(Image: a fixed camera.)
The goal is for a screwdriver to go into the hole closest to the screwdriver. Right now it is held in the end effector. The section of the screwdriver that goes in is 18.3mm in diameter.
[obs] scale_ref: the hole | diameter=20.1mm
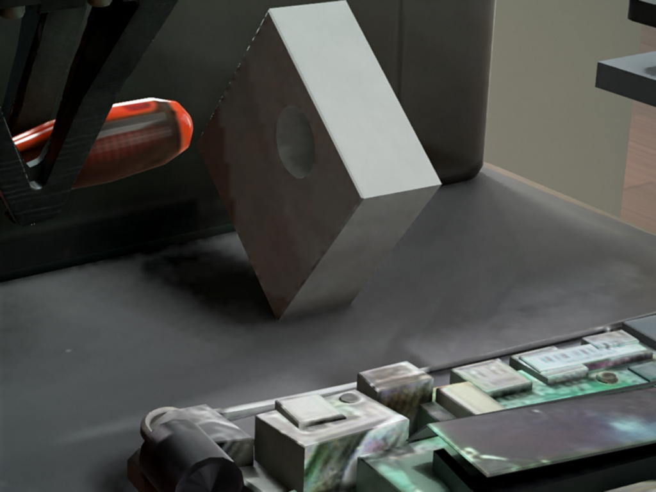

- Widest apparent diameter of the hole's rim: 73 px
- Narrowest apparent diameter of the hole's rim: 37 px
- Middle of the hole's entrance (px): (295, 142)
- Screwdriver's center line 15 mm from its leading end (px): (136, 135)
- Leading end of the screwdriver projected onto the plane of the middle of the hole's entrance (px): (295, 107)
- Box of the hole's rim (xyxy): [276, 105, 314, 178]
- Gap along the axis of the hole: 33.4 mm
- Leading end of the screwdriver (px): (188, 123)
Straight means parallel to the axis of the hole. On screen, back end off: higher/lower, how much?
Lower, 5.0°
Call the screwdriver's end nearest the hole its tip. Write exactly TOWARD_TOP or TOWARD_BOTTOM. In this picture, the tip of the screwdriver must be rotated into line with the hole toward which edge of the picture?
TOWARD_BOTTOM
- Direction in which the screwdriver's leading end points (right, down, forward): [0.85, -0.25, 0.46]
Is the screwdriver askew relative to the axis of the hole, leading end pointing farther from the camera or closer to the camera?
Closer
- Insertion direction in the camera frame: [0.84, -0.17, 0.52]
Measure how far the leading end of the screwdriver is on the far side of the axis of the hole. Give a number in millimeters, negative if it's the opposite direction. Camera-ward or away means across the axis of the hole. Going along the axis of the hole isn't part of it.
-3.0
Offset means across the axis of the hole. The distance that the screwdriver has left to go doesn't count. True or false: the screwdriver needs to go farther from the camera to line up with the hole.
True
